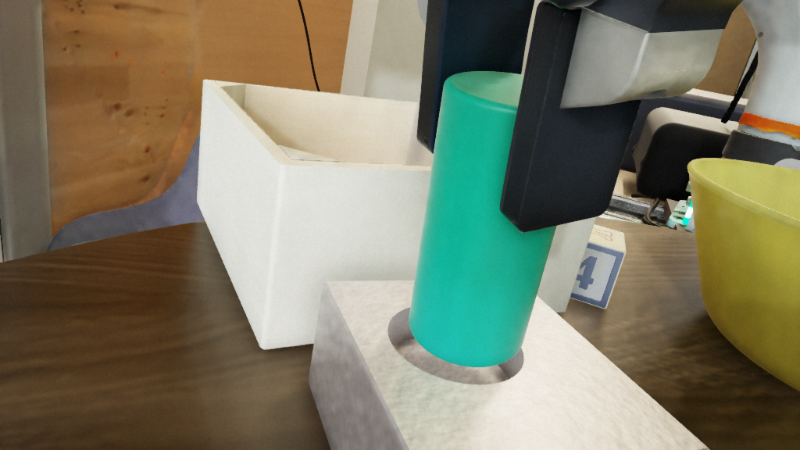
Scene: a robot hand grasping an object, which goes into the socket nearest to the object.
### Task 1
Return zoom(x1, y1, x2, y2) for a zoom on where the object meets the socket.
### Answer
zoom(180, 30, 600, 450)
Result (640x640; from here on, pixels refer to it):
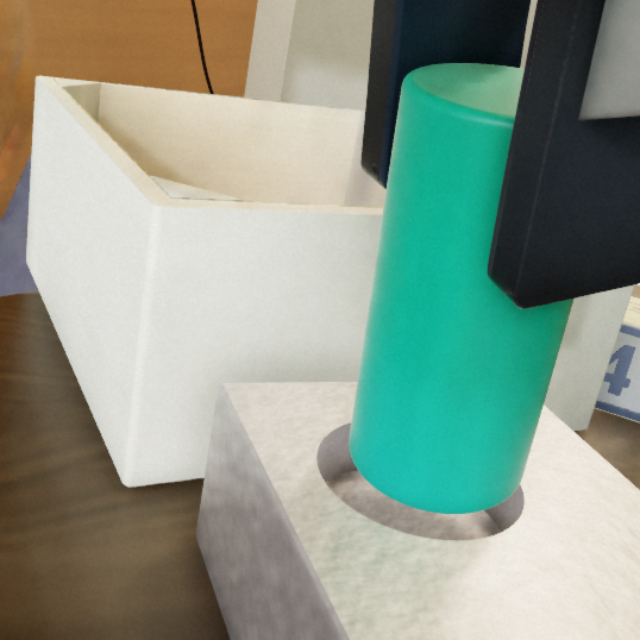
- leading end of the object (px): [434, 455]
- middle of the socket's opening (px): [420, 472]
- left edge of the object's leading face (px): [349, 434]
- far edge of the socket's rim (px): [433, 425]
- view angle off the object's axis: 52.2°
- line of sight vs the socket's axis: 59.4°
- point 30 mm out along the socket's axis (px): [464, 301]
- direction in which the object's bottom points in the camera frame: [-0.10, 0.87, 0.48]
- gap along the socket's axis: 2.4 mm
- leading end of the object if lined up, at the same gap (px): [423, 460]
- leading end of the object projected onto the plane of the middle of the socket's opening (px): [431, 467]
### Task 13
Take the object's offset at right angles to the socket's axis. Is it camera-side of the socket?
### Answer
No.
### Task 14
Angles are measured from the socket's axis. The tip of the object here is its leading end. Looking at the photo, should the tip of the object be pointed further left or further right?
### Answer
It should be pointed further left.
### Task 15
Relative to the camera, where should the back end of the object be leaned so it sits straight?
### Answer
Away from the camera
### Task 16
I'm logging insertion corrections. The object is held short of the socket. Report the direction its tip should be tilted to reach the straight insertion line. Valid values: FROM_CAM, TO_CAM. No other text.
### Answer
TO_CAM
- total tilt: 8.9°
